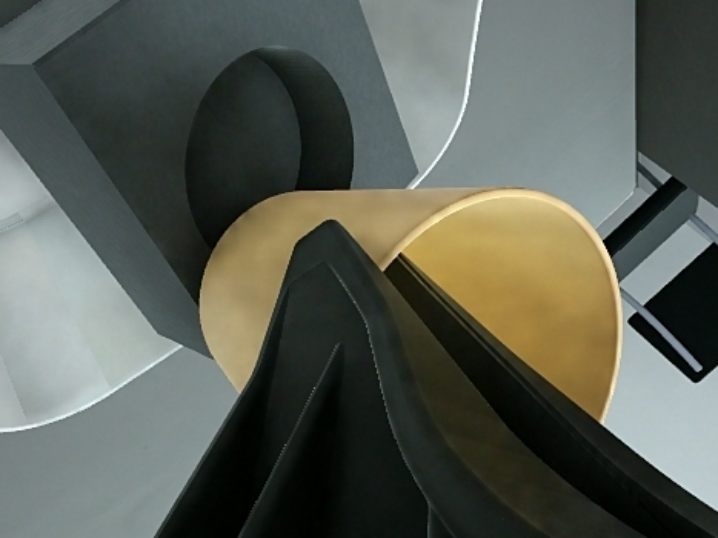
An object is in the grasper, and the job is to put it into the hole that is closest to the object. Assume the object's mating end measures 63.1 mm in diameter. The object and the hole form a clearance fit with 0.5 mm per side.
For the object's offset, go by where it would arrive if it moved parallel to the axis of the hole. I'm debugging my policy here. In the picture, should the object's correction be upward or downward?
Upward

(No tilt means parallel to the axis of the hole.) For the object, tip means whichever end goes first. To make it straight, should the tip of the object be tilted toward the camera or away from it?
The tip should be tilted 15° toward the camera.

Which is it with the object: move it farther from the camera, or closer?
Move it closer to the camera, 4.4 mm.

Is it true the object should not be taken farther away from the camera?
Yes
